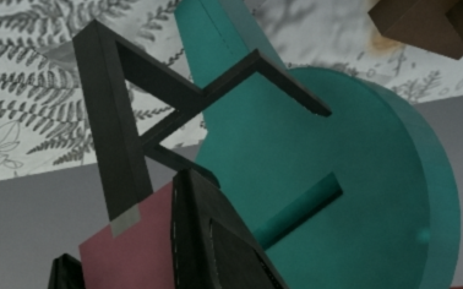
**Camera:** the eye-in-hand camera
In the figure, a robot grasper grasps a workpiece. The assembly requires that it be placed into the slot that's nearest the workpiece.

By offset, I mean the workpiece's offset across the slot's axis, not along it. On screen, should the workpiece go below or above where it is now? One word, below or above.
below
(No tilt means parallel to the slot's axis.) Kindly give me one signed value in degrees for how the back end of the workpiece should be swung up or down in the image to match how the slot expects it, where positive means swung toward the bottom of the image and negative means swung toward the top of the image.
+14°
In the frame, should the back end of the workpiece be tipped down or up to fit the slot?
down
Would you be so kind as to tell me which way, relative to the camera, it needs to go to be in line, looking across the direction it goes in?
Away from the camera
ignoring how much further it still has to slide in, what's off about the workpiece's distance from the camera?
it's too close
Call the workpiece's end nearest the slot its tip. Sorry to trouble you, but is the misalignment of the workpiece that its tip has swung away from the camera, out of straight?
Yes
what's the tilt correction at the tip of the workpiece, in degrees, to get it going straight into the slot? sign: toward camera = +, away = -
+6°
